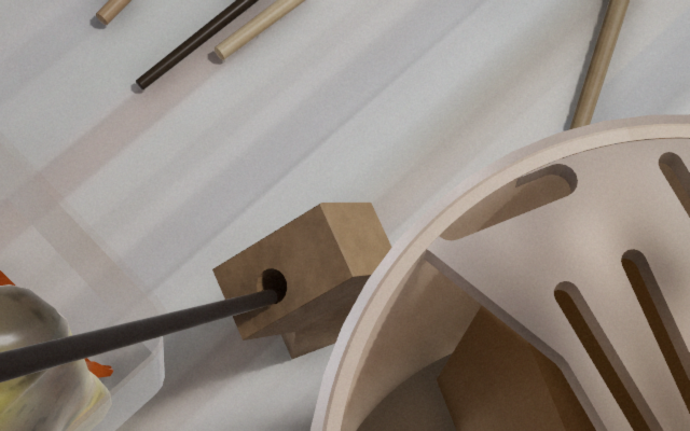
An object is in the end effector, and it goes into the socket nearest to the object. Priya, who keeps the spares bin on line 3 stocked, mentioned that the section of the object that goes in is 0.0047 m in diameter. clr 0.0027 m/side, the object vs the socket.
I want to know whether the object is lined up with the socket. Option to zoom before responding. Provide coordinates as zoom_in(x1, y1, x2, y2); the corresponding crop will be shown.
zoom_in(220, 240, 330, 350)
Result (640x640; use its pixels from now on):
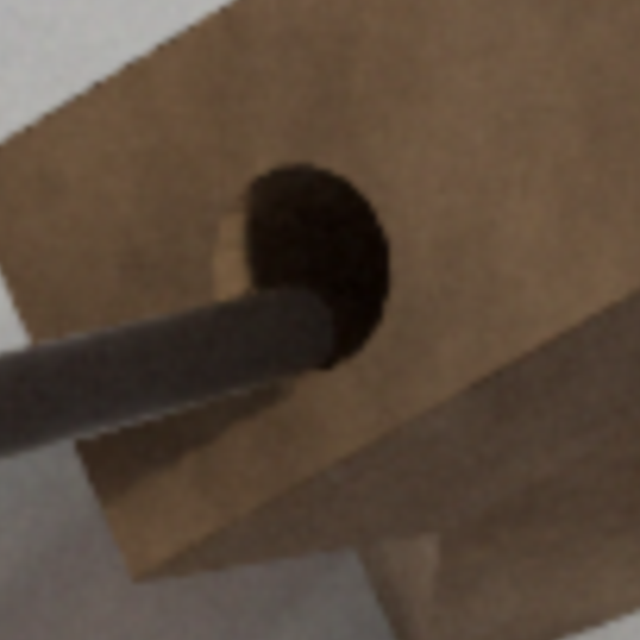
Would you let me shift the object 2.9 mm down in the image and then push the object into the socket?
No. That move goes the wrong way. Tilt the object's tail end 4° up in the image and 4° away from the camera, pivoting on its leading end. Shift the object 2.9 mm up in the image. Then push it straight in.
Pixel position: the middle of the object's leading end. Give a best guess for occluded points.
(299, 328)
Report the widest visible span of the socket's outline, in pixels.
210 px
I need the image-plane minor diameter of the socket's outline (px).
175 px
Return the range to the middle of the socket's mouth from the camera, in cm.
38.6 cm
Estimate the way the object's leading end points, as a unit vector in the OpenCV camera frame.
[0.42, -0.07, 0.90]
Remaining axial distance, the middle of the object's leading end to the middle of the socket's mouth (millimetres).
0.9 mm
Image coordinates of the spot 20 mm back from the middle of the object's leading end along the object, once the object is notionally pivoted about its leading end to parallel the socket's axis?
(69, 355)
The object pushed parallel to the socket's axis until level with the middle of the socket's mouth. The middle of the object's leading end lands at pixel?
(309, 327)
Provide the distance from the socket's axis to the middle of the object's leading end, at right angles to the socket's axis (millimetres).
2.9 mm
